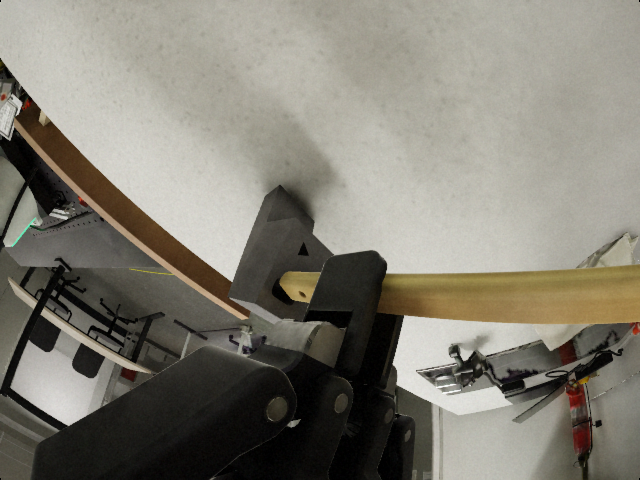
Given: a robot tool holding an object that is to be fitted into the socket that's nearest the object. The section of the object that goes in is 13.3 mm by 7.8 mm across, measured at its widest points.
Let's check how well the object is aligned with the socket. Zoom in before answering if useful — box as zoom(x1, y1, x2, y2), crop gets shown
zoom(230, 230, 330, 330)
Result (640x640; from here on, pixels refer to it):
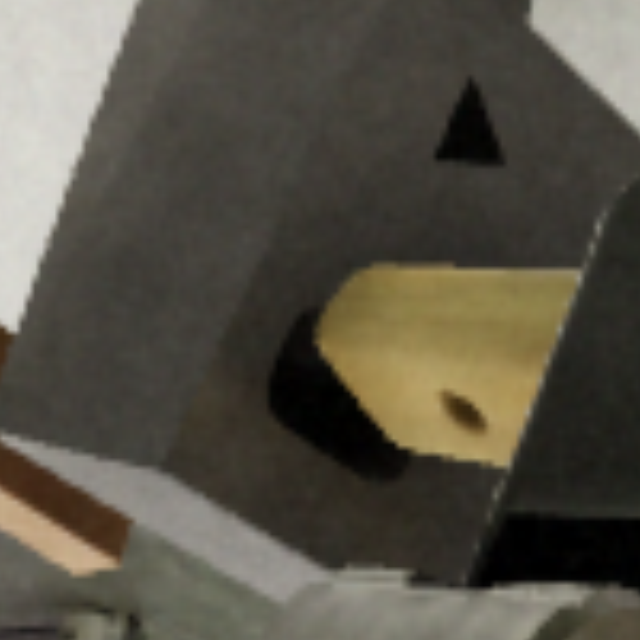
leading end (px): [373, 356]
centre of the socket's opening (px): [351, 397]
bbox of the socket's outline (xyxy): [267, 306, 429, 484]
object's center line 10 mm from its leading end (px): [466, 366]
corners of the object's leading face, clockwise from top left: [356, 256], [449, 379], [390, 454], [292, 330]
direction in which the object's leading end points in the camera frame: [-0.69, 0.06, 0.72]
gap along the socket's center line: 1.9 mm
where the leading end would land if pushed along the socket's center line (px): [355, 354]
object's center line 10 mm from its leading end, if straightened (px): [473, 366]
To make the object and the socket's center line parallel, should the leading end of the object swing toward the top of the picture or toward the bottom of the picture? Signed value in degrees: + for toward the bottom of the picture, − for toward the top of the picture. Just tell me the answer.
0
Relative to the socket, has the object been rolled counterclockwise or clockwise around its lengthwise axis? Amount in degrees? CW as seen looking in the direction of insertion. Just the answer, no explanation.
clockwise, 17°
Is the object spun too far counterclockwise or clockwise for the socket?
Clockwise
